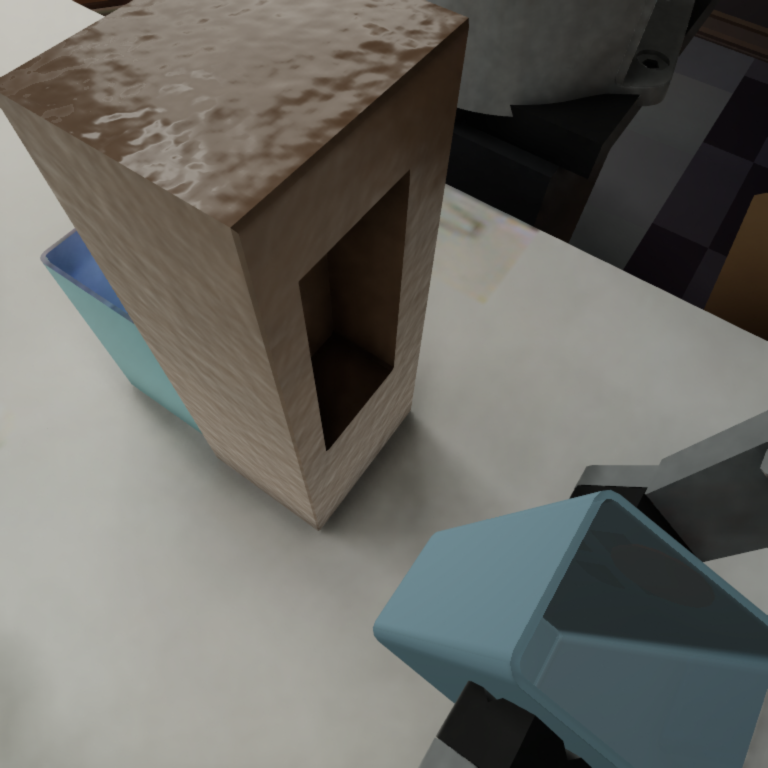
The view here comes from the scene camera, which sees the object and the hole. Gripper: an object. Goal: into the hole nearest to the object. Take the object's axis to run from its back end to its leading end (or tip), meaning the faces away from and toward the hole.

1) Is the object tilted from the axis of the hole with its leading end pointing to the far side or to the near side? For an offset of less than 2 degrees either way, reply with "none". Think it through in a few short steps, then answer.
If it were straight, the object would be seen about 91° from end-on
It's seen about 107° from end-on
Its back end leans 107 - 91 = 16° to the far side, so its leading end points to the near side
So: near side

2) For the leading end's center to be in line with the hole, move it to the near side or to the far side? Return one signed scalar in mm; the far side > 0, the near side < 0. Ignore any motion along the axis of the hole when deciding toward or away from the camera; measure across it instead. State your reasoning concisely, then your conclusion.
Leading end at x=457, y=573, hole at x=360, y=337
Gap along the axis ≈ 42.9 mm
Pushed straight in, it lands at x=279, y=449
Its miss has a component of 6.3 px to the near side
Scale that way ≈ 1.61 px/mm
Offset = 6.3 / 1.61 = 3.9 mm
So: 3.9

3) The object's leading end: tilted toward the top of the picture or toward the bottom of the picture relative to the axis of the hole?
up

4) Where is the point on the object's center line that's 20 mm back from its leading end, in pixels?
x=540, y=641

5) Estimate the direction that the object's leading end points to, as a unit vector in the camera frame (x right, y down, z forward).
[-0.77, -0.63, 0.00]

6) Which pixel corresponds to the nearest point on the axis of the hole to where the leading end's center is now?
x=537, y=444

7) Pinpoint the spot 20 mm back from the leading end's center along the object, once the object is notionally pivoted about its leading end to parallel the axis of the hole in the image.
x=554, y=641
